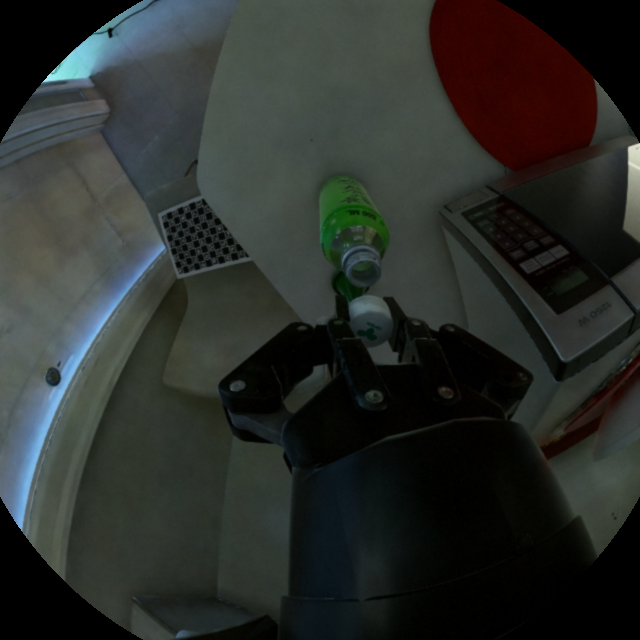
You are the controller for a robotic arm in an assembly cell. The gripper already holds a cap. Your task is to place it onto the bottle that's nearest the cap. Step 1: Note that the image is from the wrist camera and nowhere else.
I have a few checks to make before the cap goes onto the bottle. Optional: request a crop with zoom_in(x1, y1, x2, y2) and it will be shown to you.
zoom_in(300, 220, 430, 350)
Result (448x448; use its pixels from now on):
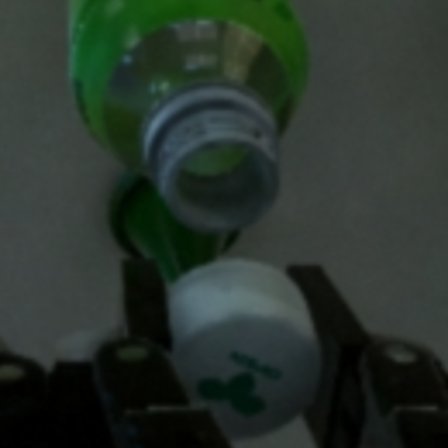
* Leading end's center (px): (229, 323)
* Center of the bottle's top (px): (222, 188)
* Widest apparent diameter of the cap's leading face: 157 px
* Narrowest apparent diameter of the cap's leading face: 125 px
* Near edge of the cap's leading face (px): (213, 258)
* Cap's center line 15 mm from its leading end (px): (240, 374)
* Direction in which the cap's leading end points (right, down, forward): [0.01, -0.61, 0.79]
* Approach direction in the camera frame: [0.00, -0.70, 0.72]
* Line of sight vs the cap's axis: 37°
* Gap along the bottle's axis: 35.7 mm
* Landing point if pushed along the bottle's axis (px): (205, 212)
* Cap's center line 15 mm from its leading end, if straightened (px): (240, 381)
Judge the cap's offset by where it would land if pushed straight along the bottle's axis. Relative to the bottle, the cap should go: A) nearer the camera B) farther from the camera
A
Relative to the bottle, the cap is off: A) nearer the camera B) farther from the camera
B
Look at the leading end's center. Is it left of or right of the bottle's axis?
Left
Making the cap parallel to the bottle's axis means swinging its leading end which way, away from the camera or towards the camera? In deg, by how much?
Towards, 6°
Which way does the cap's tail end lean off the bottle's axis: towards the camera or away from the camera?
Towards
